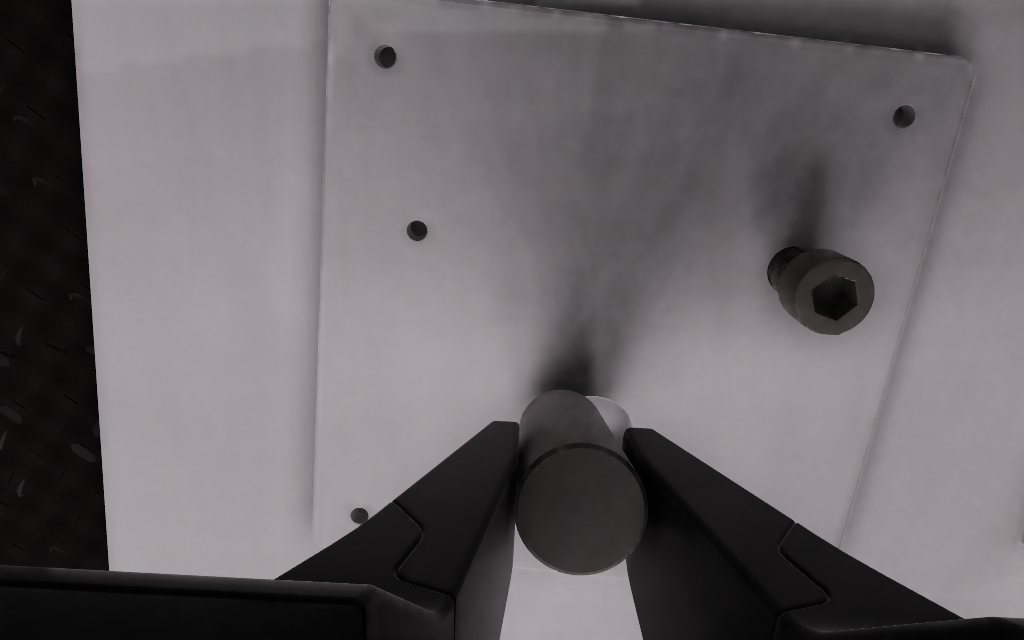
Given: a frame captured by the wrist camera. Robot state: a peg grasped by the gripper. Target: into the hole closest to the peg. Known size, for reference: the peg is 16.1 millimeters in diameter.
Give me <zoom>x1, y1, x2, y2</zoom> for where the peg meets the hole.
<zoom>260, 150, 750, 640</zoom>
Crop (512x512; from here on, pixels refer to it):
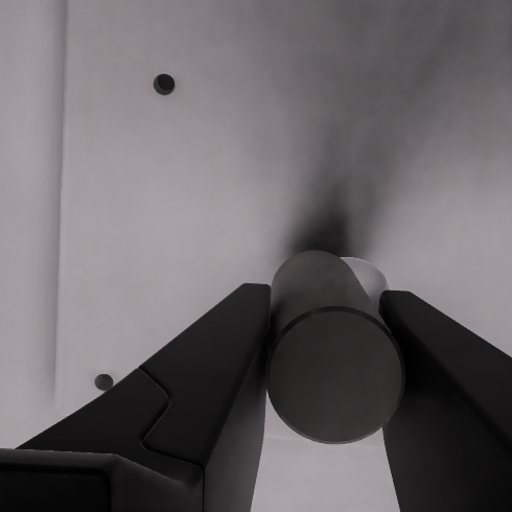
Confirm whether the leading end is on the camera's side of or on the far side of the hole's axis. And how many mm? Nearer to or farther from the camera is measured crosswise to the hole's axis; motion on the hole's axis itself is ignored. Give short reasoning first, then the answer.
Leading end at (314, 294), hole at (345, 299)
Gap along the axis ≈ 6.7 mm
Pushed straight in, it lands at (312, 278)
Its miss has a component of 25.5 px towards the camera
Scale that way ≈ 4.79 px/mm
Offset = 25.5 / 4.79 = 5.3 mm
So: 5.3 mm to the camera's side
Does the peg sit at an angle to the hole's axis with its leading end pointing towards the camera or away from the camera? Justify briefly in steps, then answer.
Leading end at (314, 294)
30 mm back along its center line: (325, 335)
If it were straight, that would be at (325, 387)
The difference has a component of 48.2 px towards the camera
At about 6.27 px/mm, that's 48.2 / 6.27 = 7.7 mm
Its rear end leans asin(7.7 / 30) = 15° that way, so its leading end points away from the camera
So: away
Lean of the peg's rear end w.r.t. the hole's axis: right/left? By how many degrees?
2° right
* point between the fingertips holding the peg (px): (312, 321)
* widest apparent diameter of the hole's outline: 90 px
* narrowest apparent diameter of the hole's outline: 81 px
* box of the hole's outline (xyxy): [301, 257, 391, 339]
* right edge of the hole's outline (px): (390, 292)
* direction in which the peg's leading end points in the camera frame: [0.02, -0.03, 1.00]
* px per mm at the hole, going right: 5.3
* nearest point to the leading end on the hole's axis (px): (349, 315)
